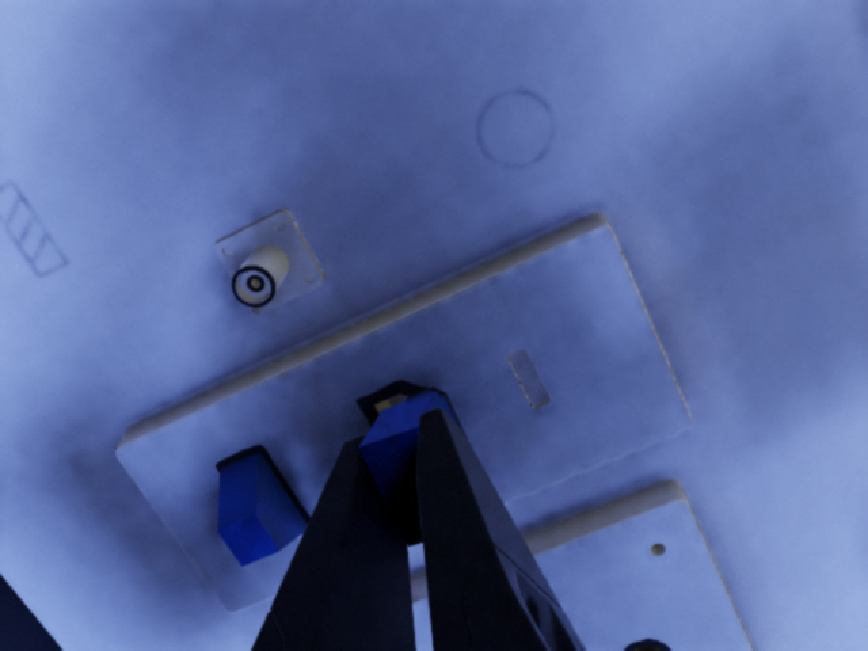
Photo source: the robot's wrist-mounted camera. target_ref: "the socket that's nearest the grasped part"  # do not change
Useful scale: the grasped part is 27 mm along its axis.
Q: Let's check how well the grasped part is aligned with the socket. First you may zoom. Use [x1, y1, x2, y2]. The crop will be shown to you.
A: [280, 310, 540, 570]
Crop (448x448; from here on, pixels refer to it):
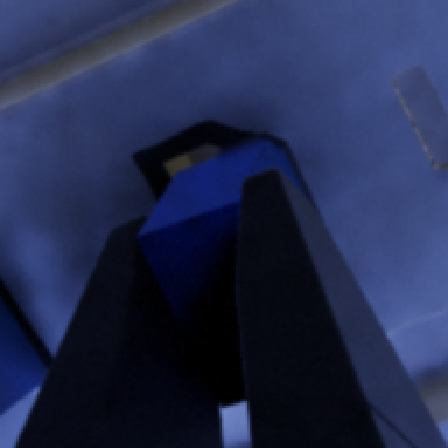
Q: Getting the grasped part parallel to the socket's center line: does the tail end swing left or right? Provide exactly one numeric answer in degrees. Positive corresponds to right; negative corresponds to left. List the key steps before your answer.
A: Leading end at [278, 197]
20 mm back along its center line: [242, 276]
If it were straight, that would be at [277, 287]
The difference has a component of 35.3 px left
At about 9.32 px/mm, that's 35.3 / 9.32 = 3.8 mm
Its tail end leans asin(3.8 / 20) = 11° that way, so its leading end points right
So: +11
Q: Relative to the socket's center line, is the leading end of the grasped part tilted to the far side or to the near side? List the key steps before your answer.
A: Leading end at [278, 197]
20 mm back along its center line: [242, 276]
If it were straight, that would be at [277, 287]
The difference has a component of 7.0 px to the near side
At about 8.11 px/mm, that's 7.0 / 8.11 = 0.9 mm
Its tail end leans asin(0.9 / 20) = 3° that way, so its leading end points to the far side
So: far side
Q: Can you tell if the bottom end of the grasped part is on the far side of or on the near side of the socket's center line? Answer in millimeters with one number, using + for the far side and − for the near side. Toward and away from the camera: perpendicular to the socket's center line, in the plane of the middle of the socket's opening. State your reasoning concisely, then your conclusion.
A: Leading end at [278, 197], socket at [229, 210]
Gap along the axis ≈ 4.4 mm
Pushed straight in, it lands at [279, 180]
Its miss has a component of 32.3 px to the near side
Scale that way ≈ 7.18 px/mm
Offset = 32.3 / 7.18 = 4.5 mm
So: -4.5
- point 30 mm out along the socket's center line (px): [218, 350]
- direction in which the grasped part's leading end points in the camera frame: [0.20, -0.31, 0.93]
